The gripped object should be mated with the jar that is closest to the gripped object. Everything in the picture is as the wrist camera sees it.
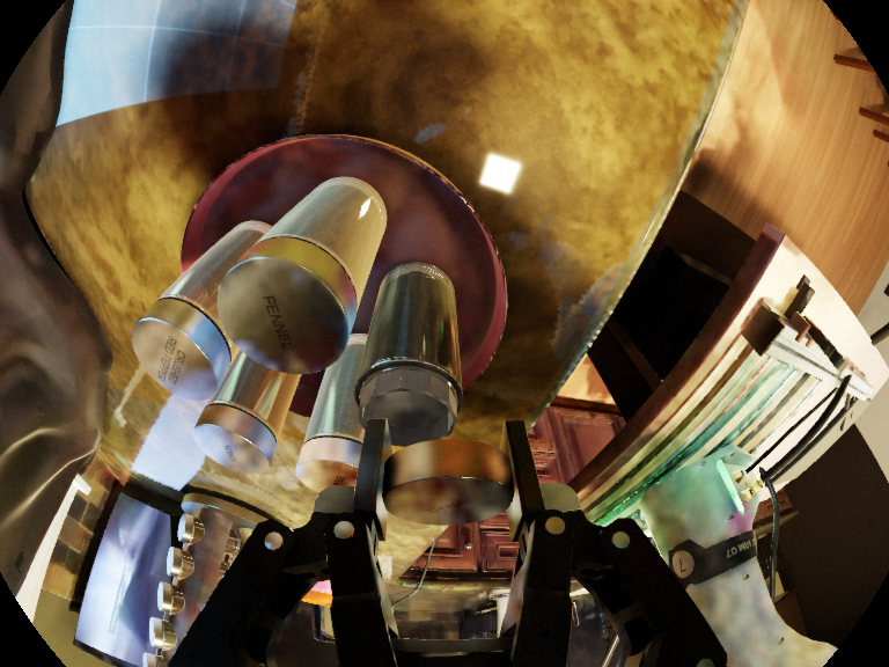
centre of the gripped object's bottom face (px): [447, 471]
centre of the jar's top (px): [406, 421]
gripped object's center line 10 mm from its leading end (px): [448, 498]
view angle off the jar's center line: 53.1°
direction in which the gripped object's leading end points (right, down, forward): [-0.03, -0.65, 0.76]
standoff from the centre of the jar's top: 20.7 mm
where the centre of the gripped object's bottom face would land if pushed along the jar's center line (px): [446, 423]
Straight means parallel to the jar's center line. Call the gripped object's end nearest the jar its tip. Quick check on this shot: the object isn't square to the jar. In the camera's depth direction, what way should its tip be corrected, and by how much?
Away from the camera, 2.0°
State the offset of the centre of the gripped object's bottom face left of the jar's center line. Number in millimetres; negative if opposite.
-14.8
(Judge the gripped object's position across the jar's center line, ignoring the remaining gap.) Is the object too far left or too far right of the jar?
right
